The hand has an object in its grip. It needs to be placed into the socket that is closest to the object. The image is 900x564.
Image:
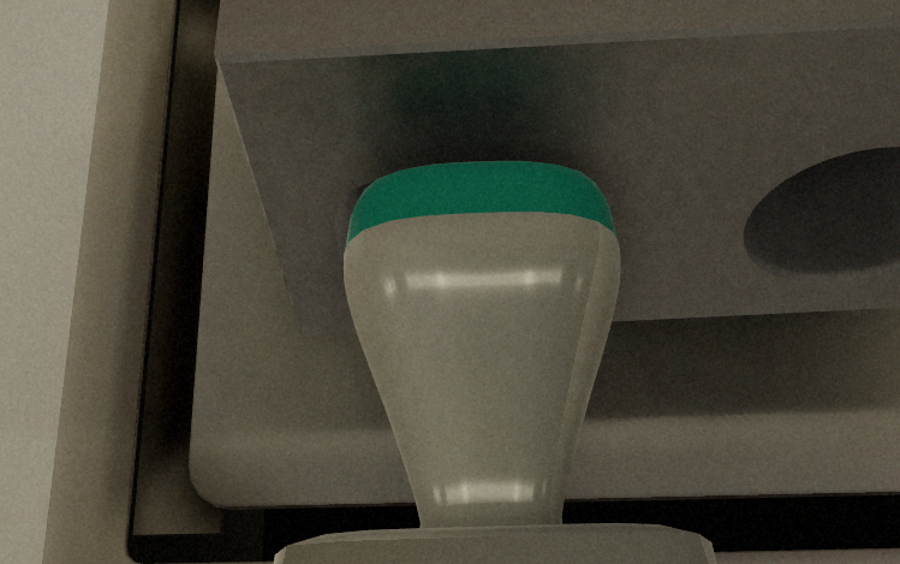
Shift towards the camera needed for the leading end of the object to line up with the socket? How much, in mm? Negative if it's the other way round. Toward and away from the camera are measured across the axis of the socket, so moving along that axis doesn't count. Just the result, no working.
-14.2

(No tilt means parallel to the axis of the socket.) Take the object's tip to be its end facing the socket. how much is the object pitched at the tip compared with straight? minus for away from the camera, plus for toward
+3.4°

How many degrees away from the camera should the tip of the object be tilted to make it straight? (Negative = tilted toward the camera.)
3.4°
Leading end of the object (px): (479, 203)
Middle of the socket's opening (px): (464, 240)
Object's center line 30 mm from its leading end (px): (489, 474)
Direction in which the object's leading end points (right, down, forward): [-0.02, -0.87, 0.50]
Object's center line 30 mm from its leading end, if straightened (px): (493, 466)
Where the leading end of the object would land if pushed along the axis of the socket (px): (476, 163)
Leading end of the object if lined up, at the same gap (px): (466, 278)
